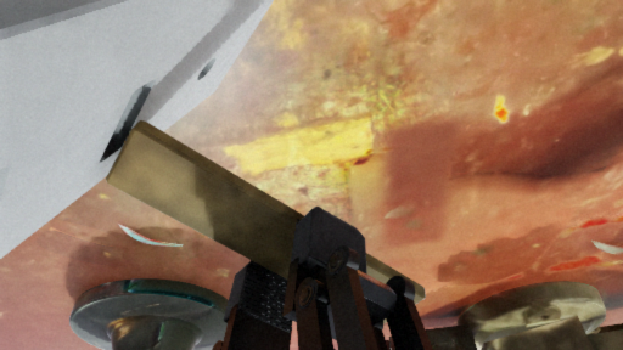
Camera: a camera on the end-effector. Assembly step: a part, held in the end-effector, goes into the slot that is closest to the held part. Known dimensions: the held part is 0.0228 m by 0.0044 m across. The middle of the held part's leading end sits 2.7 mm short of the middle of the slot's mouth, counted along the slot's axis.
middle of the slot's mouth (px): (126, 122)
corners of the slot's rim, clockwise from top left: (133, 91), (157, 77), (121, 147), (97, 164)
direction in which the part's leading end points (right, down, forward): [-0.81, -0.51, -0.30]
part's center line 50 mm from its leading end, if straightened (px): (273, 268)
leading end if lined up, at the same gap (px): (135, 129)
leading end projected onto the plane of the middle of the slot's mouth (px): (112, 144)
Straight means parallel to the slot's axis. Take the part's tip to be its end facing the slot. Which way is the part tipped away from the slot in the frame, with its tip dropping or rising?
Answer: dropping
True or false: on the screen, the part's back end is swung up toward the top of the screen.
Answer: True
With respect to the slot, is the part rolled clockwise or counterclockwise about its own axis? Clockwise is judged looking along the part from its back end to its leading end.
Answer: clockwise
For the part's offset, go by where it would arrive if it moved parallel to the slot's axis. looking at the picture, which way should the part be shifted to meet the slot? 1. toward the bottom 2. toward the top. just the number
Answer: 2
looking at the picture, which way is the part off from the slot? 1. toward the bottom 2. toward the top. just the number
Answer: 1
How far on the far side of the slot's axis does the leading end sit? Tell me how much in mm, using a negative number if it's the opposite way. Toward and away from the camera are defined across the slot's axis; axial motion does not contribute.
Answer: 3.9
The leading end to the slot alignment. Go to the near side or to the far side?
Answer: near side
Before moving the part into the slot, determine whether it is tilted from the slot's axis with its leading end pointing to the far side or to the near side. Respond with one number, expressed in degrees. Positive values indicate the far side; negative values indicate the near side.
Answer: -8
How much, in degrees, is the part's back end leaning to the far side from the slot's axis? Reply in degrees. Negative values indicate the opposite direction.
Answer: 8
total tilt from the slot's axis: 12°
